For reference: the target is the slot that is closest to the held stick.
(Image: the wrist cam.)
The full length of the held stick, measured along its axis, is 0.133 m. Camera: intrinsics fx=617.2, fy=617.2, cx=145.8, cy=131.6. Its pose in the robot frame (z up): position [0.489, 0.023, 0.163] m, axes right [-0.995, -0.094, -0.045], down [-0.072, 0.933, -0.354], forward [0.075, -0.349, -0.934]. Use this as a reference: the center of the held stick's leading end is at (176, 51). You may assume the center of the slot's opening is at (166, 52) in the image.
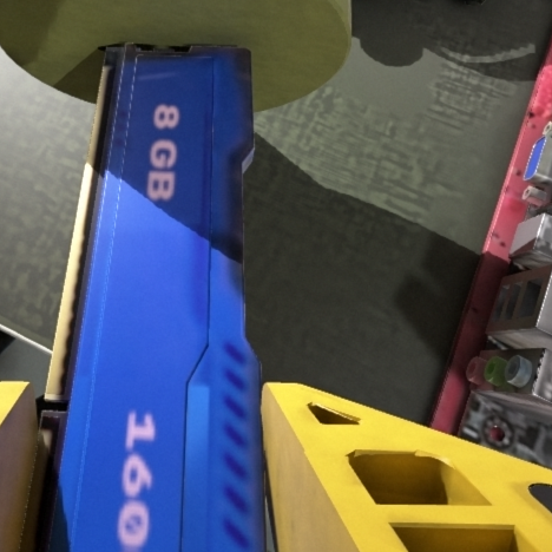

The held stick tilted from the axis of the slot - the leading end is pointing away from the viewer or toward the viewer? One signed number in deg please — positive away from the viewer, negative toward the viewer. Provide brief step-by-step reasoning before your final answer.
If it were straight, the held stick would be seen about 62° from end-on
It's seen about 44° from end-on
Its back end leans 62 - 44 = 18° toward the viewer, so its leading end points away from the viewer
=> 18

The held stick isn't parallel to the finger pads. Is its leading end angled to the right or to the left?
Right

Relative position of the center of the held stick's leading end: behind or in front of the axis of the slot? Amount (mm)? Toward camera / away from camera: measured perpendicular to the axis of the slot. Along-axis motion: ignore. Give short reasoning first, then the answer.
Leading end at (176, 51), slot at (166, 52)
Gap along the axis ≈ 2.5 mm
Pushed straight in, it lands at (177, 41)
Its miss has a component of 11.8 px toward the viewer
Scale that way ≈ 2.03 px/mm
Offset = 11.8 / 2.03 = 5.8 mm
=> In front, 5.8 mm

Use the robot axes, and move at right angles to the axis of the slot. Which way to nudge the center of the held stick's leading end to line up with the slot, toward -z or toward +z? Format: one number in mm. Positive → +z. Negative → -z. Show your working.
Move to the right ≈ -2.3 mm, along [-1.00, 0.00, -0.05]
Move away from the viewer ≈ 5.8 mm, along [0.05, 0.00, -1.00]
z: -2.3 × -0.05 + 5.8 × -1.0 = -5.7 mm
=> -5.7

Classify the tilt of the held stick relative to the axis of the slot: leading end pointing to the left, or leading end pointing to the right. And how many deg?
0°

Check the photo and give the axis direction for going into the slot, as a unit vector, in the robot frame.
[0.00, -1.00, 0.00]

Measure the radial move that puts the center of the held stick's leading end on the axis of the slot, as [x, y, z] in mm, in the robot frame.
[2.6, 0.0, -5.7]

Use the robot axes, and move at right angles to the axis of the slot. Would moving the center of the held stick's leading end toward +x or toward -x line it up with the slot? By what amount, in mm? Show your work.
Move to the right ≈ -2.3 mm, along [-1.00, 0.00, -0.05]
Move away from the viewer ≈ 5.8 mm, along [0.05, 0.00, -1.00]
x: -2.3 × -1.0 + 5.8 × 0.05 = 2.6 mm
=> +x, 2.6 mm

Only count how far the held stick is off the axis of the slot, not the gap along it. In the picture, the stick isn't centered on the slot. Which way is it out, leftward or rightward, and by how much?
Rightward, 2.3 mm

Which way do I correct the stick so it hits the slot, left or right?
left

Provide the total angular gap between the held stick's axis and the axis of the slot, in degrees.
18°
